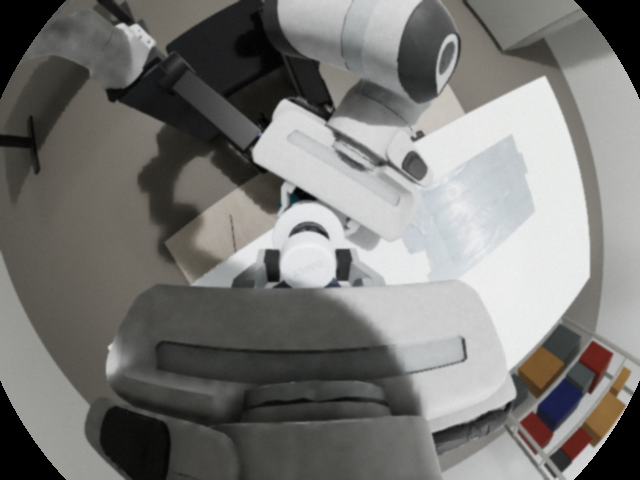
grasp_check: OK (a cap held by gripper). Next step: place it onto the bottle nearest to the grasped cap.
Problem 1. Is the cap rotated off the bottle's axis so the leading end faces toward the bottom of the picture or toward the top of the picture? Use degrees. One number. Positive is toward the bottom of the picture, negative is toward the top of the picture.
-13.9
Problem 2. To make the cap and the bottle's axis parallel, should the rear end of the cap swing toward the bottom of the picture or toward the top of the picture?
up
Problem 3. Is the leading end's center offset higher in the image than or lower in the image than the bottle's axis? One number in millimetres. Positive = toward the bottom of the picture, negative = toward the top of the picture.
+4.5
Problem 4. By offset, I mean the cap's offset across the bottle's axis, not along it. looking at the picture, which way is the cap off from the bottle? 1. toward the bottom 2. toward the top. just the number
1
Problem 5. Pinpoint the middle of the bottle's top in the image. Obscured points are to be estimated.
(309, 246)
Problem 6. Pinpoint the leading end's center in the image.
(307, 256)
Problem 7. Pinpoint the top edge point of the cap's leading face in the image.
(307, 231)
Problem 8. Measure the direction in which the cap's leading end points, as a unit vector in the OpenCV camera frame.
[-0.06, -0.42, 0.91]
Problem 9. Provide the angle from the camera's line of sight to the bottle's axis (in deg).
12.4 deg
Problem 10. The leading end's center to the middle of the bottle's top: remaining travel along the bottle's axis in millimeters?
Can't tell exactly when looking along the axis: about 2 to 21 mm. A side view would help.
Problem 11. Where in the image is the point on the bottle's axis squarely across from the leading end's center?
(309, 250)
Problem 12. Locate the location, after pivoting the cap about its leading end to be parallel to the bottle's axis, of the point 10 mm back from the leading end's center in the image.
(307, 260)
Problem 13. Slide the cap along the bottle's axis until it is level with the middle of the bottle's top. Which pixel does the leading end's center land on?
(307, 252)
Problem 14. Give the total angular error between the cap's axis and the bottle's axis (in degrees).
13.9 deg
